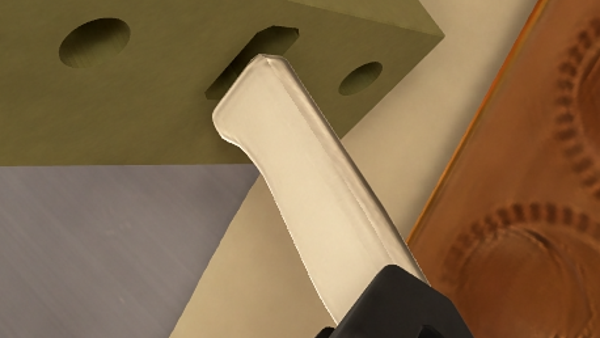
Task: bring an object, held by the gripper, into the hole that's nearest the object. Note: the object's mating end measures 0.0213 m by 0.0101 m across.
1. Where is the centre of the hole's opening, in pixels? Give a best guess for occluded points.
(252, 64)

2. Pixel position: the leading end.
(245, 83)

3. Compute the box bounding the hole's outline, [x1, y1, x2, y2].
[205, 26, 299, 100]

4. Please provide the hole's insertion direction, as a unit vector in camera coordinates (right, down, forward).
[-0.50, -0.76, 0.42]

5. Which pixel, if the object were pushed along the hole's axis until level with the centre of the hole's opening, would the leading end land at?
(241, 76)

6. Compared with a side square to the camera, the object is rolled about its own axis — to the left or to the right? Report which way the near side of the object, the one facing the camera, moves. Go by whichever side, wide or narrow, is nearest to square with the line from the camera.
left

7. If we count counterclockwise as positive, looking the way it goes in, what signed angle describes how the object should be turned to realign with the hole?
-3°

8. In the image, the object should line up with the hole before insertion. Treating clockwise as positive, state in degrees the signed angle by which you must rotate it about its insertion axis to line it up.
+3°

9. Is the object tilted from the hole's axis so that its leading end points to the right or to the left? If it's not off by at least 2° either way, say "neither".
neither

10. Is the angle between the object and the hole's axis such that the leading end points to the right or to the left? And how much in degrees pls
0°

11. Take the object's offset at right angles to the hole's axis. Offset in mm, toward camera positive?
-1.8 mm

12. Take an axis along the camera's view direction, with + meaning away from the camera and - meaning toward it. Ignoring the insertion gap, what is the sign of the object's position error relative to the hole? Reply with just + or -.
+

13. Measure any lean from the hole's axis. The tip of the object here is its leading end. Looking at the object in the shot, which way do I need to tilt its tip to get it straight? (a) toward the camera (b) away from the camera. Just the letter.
a

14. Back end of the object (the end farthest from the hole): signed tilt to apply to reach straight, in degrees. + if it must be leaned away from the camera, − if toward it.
6°

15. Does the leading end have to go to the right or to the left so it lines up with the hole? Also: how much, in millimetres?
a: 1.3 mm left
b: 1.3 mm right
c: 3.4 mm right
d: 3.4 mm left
c
